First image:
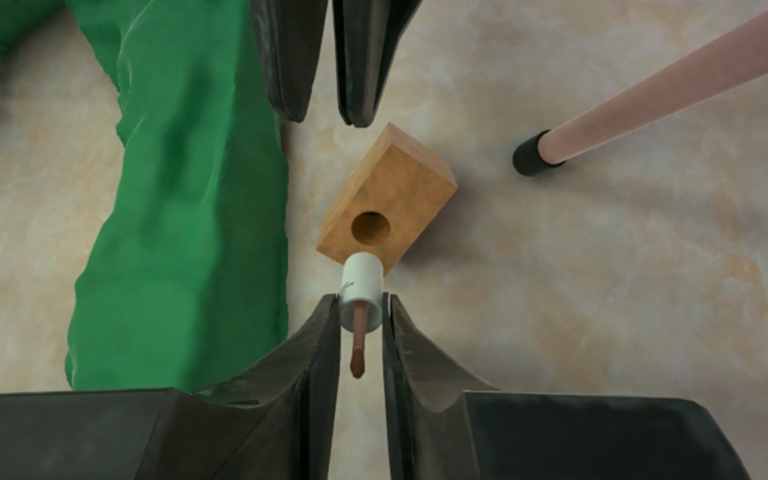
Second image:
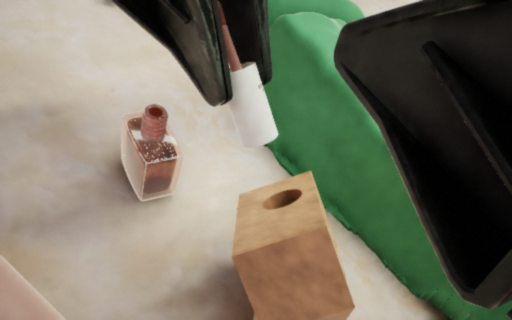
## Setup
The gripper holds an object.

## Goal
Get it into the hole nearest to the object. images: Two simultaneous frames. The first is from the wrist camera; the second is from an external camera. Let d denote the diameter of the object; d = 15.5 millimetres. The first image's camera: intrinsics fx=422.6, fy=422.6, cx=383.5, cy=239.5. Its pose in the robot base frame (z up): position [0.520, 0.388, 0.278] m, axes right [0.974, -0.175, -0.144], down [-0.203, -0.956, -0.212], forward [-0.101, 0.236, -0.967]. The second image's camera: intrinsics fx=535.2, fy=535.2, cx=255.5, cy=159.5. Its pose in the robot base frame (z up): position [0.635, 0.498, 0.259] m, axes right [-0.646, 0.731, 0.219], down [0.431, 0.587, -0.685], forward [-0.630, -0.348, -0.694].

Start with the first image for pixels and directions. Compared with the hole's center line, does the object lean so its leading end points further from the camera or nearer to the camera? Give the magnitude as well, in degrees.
Further, 3°
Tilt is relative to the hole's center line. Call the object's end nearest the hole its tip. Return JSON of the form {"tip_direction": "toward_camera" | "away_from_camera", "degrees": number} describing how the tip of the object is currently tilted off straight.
{"tip_direction": "away_from_camera", "degrees": 3}
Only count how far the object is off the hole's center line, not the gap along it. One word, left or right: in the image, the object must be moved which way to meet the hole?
right
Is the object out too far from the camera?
Yes
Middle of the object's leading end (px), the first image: [363, 268]
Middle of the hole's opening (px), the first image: [370, 228]
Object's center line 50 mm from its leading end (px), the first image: [358, 355]
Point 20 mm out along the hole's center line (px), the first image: [370, 252]
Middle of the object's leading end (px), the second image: [260, 141]
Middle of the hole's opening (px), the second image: [281, 199]
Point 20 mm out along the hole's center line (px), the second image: [265, 155]
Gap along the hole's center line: 25 mm
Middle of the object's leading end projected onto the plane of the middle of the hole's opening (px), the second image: [280, 195]
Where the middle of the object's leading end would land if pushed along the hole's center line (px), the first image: [365, 237]
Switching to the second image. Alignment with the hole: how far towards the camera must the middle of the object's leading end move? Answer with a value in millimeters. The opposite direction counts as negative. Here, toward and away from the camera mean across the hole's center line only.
5
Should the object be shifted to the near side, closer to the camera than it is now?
Yes
